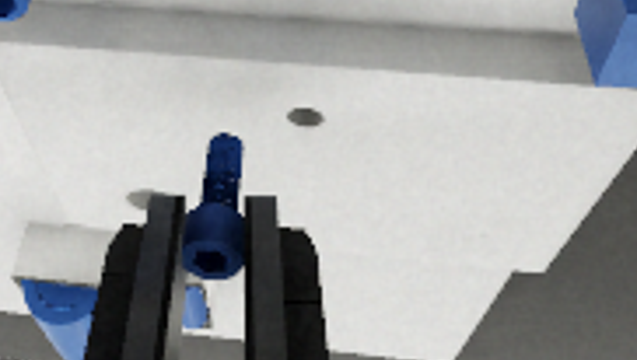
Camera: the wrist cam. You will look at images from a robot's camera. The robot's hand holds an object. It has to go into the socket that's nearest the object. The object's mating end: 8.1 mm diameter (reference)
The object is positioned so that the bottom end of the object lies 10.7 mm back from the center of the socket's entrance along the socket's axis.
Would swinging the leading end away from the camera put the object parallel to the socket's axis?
No

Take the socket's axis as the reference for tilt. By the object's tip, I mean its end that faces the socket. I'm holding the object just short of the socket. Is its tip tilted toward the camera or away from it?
Away from the camera.

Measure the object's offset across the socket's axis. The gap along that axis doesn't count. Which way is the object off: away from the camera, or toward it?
toward
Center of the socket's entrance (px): (305, 118)
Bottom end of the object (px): (226, 144)
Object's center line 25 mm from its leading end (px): (214, 244)
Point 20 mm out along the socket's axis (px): (302, 202)
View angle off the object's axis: 49 degrees
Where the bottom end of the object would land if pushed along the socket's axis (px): (231, 101)
